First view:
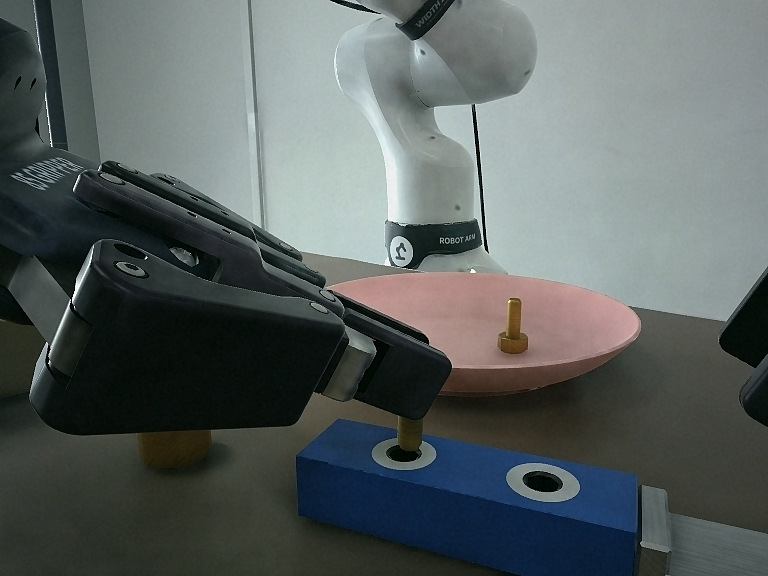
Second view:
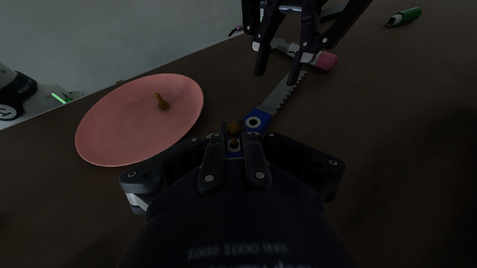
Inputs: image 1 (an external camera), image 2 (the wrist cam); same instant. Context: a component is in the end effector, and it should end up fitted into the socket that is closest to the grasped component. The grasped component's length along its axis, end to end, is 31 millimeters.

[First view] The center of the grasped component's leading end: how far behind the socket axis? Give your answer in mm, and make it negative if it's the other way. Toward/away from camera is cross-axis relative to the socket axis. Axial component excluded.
0.4

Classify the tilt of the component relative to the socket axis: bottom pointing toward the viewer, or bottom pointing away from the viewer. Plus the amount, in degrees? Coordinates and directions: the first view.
Away, 4.0°

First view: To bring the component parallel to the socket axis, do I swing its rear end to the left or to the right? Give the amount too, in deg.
Left, 2.4°

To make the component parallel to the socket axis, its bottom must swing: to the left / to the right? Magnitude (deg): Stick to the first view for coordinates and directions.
Right, 2.4°

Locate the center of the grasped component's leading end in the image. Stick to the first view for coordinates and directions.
(409, 446)

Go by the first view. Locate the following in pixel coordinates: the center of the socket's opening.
(404, 452)

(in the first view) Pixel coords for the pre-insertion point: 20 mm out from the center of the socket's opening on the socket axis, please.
(403, 395)

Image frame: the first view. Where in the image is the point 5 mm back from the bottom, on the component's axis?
(410, 433)

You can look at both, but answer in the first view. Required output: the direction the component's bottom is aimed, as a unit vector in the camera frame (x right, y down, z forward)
[-0.03, 0.96, 0.29]

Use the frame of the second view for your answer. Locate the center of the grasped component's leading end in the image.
(234, 142)

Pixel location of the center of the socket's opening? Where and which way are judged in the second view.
(234, 144)

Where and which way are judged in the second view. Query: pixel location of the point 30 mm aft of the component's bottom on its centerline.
(233, 127)

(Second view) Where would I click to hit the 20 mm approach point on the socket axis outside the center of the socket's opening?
(232, 135)

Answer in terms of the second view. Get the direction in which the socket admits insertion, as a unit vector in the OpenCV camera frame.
[0.10, 0.58, 0.81]

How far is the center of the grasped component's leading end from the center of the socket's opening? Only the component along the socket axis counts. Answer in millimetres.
2.0 mm

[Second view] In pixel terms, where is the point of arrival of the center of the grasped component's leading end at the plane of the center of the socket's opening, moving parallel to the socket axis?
(234, 143)

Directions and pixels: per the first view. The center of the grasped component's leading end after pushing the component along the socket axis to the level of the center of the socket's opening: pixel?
(409, 452)

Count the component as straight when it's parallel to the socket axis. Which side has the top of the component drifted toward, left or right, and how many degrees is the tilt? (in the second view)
Right, 4.6°

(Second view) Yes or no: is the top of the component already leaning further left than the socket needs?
no
